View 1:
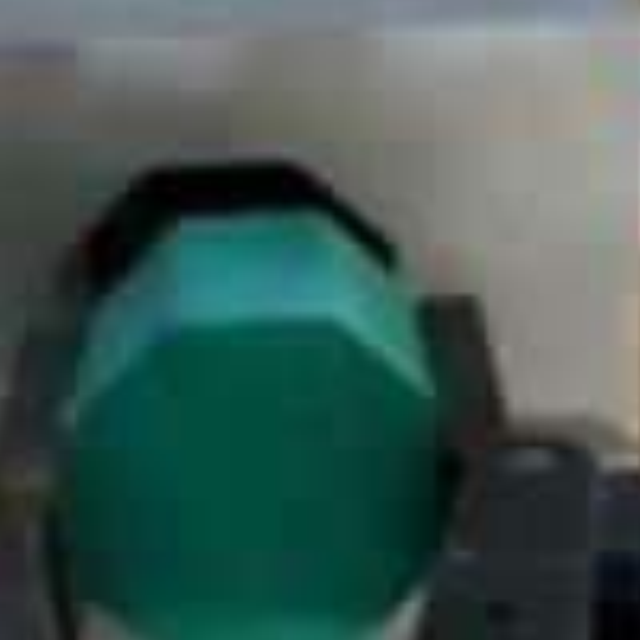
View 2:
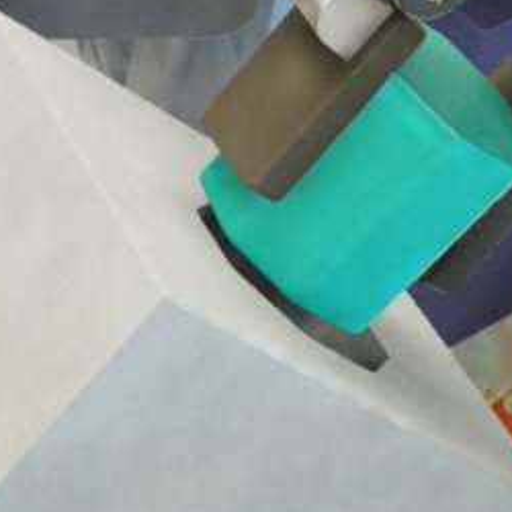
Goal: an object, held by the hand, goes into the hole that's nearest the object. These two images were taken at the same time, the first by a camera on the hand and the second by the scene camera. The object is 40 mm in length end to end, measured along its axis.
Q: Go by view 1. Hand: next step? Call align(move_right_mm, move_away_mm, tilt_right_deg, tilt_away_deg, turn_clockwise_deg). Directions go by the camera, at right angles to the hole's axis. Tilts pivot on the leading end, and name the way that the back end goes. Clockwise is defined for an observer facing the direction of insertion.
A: align(-3.5, -3.6, -1, 6, 0)
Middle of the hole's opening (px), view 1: (231, 321)
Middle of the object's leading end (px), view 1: (258, 365)
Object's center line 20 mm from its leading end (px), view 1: (257, 429)
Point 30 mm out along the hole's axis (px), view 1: (219, 443)
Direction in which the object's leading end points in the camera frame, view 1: [-0.06, -0.39, 0.92]
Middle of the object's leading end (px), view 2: (287, 247)
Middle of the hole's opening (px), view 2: (293, 284)
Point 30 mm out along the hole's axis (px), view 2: (412, 152)
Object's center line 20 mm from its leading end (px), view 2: (368, 165)
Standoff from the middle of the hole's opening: 4 mm
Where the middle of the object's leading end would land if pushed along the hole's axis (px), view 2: (272, 263)
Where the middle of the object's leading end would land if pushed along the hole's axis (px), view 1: (258, 351)
